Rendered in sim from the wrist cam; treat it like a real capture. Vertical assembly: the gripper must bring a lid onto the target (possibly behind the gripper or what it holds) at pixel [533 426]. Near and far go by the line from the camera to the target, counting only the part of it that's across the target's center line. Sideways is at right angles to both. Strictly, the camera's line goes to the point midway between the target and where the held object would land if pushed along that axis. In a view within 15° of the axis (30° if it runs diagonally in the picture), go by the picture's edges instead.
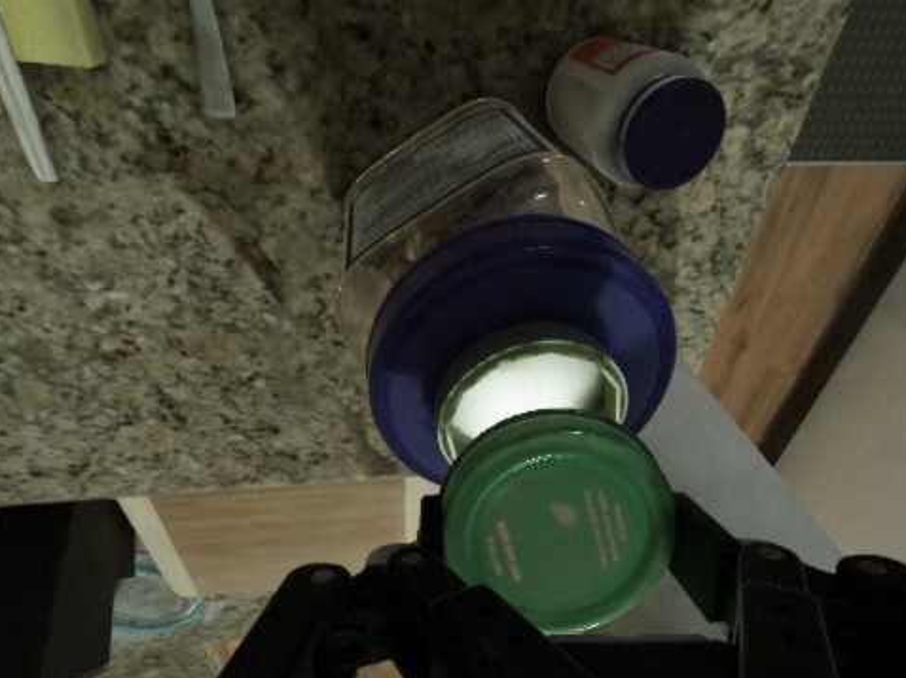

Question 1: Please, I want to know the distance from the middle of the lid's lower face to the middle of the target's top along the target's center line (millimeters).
31.1 mm

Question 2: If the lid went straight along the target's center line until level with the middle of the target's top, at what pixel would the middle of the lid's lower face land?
(526, 448)

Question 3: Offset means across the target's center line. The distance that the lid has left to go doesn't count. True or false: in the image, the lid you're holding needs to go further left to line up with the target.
False

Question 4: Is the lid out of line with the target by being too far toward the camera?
No

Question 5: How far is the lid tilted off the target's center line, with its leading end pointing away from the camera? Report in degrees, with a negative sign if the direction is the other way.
23

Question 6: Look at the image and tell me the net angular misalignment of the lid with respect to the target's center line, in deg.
23°
